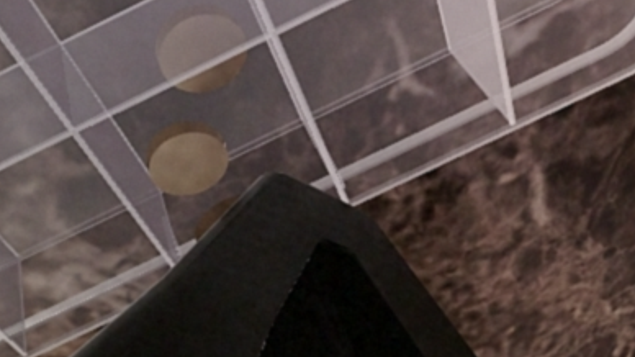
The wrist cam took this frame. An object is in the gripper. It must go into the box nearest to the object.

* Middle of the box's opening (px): (224, 172)
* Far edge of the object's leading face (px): (248, 244)
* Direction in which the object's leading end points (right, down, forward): [-0.26, -0.69, 0.68]
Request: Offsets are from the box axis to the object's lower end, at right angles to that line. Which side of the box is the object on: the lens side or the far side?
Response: the far side
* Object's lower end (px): (238, 217)
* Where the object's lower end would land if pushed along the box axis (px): (233, 204)
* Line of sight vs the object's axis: 50°
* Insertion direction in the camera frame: [-0.26, -0.63, 0.73]
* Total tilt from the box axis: 4°
